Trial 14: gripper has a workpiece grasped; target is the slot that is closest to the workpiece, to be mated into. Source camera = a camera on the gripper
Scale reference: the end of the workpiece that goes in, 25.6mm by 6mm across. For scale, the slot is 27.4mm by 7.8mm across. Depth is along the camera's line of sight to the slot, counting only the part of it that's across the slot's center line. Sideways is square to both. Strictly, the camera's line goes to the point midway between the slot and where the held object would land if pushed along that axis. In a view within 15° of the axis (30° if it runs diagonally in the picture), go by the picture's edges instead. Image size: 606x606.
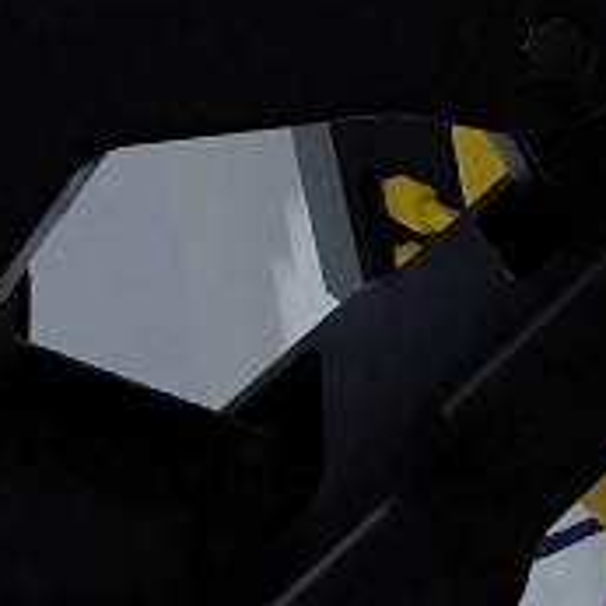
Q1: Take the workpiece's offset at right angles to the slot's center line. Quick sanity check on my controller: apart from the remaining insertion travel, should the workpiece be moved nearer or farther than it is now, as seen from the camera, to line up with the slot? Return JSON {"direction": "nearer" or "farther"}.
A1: {"direction": "farther"}
